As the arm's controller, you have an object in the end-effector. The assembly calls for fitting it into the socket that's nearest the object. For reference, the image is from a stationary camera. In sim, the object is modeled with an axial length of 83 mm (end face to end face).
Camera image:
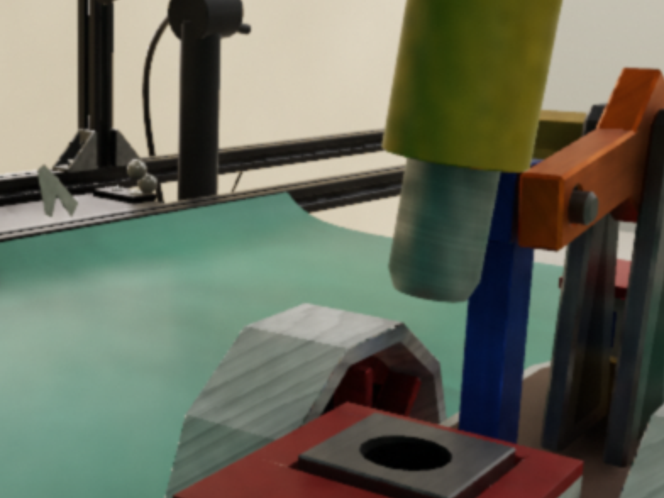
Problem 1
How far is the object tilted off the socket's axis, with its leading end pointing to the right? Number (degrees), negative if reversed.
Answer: -6

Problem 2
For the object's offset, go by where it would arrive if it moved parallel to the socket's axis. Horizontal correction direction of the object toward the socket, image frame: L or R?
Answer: L

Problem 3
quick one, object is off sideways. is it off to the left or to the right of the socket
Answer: to the right

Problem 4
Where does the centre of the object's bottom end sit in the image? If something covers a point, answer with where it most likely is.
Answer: (430,292)

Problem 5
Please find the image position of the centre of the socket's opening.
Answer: (405,452)

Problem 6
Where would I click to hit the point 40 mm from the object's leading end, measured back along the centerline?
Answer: (477,32)

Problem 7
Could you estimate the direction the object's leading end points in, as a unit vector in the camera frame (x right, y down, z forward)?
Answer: [-0.12, 0.97, 0.22]

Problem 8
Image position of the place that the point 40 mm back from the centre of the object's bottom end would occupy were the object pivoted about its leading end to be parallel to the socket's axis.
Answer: (447,30)

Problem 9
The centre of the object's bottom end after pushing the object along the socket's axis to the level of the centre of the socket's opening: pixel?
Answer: (419,454)

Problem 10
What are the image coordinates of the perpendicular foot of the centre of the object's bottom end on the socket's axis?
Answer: (415,291)

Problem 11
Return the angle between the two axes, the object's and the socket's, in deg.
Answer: 6 degrees
